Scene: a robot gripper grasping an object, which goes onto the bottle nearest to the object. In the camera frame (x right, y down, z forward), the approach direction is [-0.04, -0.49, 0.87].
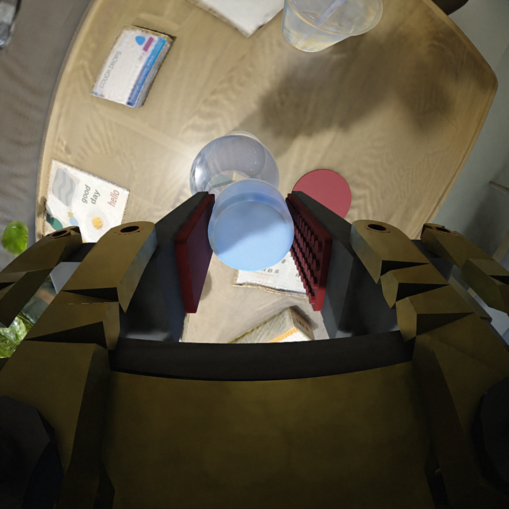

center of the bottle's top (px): (229, 208)
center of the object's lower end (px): (250, 214)
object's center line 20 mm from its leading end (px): (251, 234)
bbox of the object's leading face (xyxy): [213, 178, 286, 246]
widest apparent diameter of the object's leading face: 74 px
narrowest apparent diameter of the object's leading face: 68 px
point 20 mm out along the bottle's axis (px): (226, 226)
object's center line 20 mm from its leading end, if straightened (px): (251, 233)
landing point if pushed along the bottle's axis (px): (250, 210)
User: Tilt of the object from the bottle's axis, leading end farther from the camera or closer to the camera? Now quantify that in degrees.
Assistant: closer, 1°
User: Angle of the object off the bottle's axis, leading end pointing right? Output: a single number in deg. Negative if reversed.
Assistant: 0
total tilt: 1°
